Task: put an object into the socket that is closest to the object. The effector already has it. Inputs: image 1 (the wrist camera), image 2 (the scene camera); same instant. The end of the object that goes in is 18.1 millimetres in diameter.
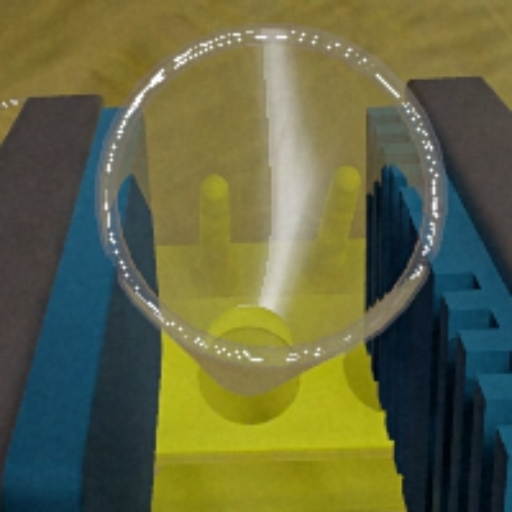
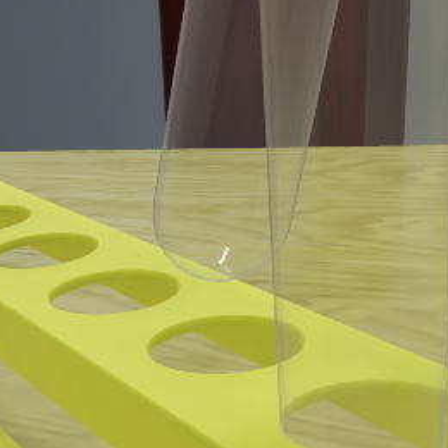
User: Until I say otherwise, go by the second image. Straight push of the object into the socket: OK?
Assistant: No. Swing the object's rear end 12° to the left and 6° toward the viewer, pivoting on its lower end. Shift the object 1.7 mm to the right and 1.5 mm away from the viewer. Then guide it straight in.
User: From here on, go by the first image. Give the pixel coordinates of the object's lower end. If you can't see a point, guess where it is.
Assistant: (248, 351)
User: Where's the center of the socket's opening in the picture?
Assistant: (249, 374)
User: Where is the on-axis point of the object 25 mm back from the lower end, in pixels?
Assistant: (249, 345)
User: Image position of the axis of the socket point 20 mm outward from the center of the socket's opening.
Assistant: (251, 348)
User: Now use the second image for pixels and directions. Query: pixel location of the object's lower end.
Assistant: (209, 279)
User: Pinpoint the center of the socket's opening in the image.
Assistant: (224, 342)
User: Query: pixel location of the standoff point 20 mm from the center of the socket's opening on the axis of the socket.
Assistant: (219, 204)
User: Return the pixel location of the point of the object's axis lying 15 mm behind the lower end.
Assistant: (230, 168)
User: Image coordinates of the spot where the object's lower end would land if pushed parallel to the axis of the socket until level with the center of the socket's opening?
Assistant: (212, 347)
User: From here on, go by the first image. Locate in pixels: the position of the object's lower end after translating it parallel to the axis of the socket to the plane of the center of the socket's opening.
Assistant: (247, 365)
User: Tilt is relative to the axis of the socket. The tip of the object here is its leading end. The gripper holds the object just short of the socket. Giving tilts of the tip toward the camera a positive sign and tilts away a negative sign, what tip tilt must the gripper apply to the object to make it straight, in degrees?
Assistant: +14°
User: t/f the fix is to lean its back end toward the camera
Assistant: false
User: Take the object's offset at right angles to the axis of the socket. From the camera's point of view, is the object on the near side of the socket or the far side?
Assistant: The far side.
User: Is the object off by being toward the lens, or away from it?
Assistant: Away from the lens, 2.2 mm.
